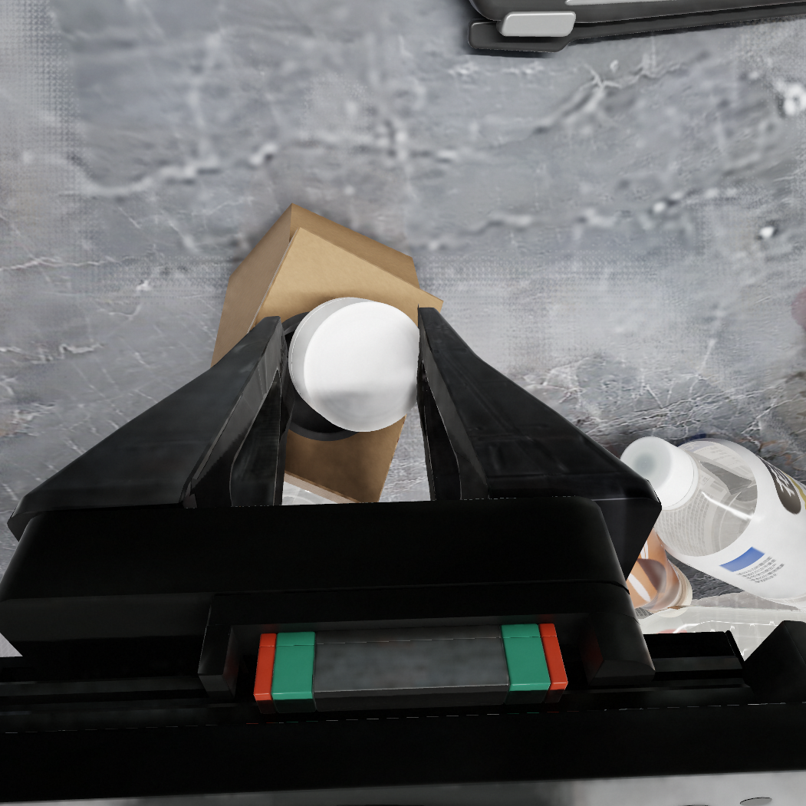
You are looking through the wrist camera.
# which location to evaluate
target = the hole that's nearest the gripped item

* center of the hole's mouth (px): (325, 374)
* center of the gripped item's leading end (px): (348, 357)
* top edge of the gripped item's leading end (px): (356, 297)
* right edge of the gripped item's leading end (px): (403, 363)
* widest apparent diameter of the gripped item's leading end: 121 px
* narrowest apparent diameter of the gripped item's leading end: 114 px
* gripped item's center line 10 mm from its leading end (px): (359, 363)
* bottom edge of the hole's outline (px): (323, 433)
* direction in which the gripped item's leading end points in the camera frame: [-0.34, -0.11, 0.93]
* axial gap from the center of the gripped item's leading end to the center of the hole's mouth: 19.4 mm
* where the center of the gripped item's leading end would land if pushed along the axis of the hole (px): (325, 375)
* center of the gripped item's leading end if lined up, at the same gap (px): (347, 356)
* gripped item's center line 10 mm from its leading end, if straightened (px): (361, 346)

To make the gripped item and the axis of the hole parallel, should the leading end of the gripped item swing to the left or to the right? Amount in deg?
0°

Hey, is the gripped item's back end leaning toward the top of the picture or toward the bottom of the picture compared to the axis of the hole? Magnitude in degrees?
23° down

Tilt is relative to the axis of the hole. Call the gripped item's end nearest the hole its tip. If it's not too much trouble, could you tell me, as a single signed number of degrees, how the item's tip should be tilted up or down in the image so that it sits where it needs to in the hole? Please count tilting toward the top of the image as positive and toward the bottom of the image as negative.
-23°
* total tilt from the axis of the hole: 23°
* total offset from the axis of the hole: 0.4 mm
